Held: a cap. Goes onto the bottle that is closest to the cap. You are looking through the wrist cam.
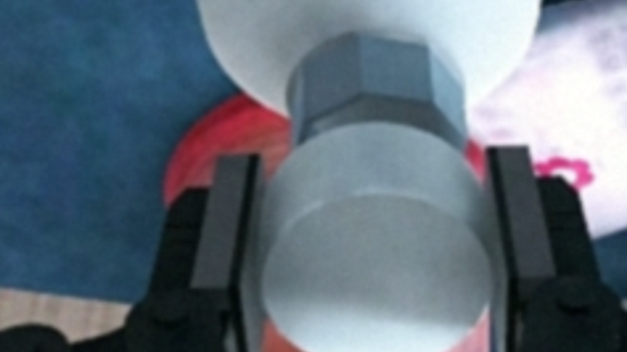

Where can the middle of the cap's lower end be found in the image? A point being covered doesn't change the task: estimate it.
(375, 218)

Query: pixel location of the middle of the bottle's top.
(379, 157)

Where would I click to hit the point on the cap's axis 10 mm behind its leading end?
(376, 257)

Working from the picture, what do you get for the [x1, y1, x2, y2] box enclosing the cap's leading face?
[261, 122, 486, 304]

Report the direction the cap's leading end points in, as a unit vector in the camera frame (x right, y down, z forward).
[-0.05, -0.62, 0.78]

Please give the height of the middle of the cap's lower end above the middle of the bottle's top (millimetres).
16.0

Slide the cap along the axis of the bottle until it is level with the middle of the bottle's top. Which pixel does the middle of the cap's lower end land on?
(371, 146)

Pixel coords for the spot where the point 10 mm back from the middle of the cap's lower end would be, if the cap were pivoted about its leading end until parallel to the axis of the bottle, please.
(377, 267)

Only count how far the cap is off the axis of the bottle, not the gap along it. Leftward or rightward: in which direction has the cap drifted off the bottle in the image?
Leftward

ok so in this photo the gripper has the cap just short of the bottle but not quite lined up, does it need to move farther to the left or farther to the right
farther to the right

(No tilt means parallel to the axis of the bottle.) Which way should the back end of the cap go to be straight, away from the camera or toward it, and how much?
Away from the camera, 12 degrees.

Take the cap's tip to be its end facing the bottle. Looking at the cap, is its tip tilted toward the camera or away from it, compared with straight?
away

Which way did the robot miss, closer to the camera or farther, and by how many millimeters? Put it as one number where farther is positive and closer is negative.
-2.7 mm
